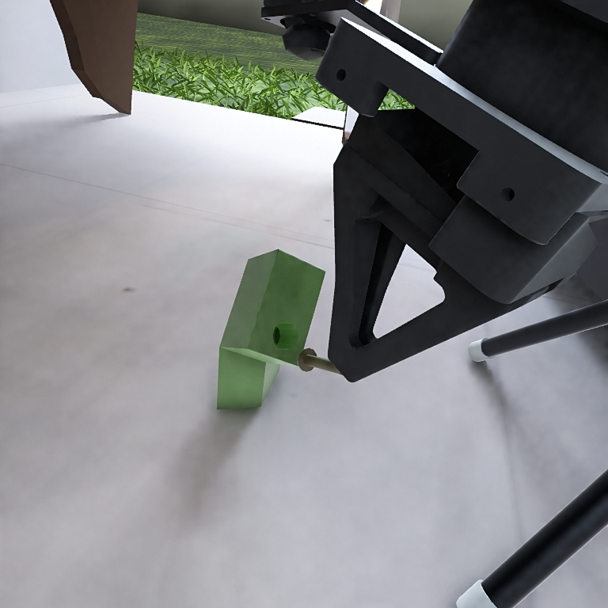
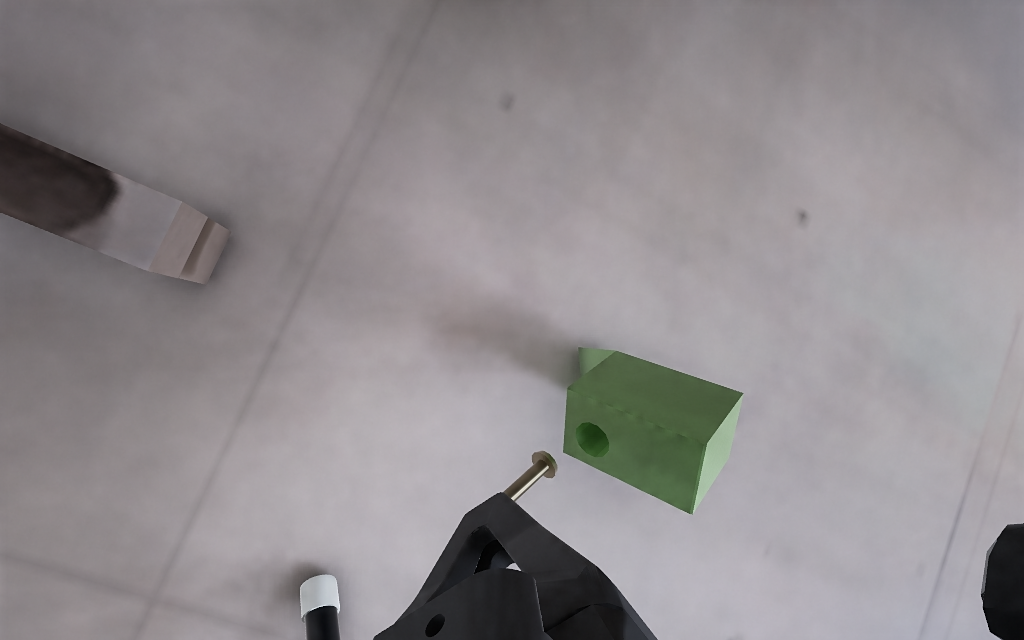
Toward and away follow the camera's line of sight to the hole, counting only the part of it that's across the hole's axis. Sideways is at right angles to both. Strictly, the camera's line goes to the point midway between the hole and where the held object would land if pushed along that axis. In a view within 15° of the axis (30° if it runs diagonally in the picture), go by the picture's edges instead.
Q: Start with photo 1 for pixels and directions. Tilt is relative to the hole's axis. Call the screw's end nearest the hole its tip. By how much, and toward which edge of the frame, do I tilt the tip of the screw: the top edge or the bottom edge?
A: 5° toward the bottom edge

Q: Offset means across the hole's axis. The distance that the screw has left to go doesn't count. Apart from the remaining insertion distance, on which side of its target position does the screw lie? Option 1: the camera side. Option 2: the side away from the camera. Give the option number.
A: 2

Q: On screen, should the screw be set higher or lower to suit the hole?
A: higher

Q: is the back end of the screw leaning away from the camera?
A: yes
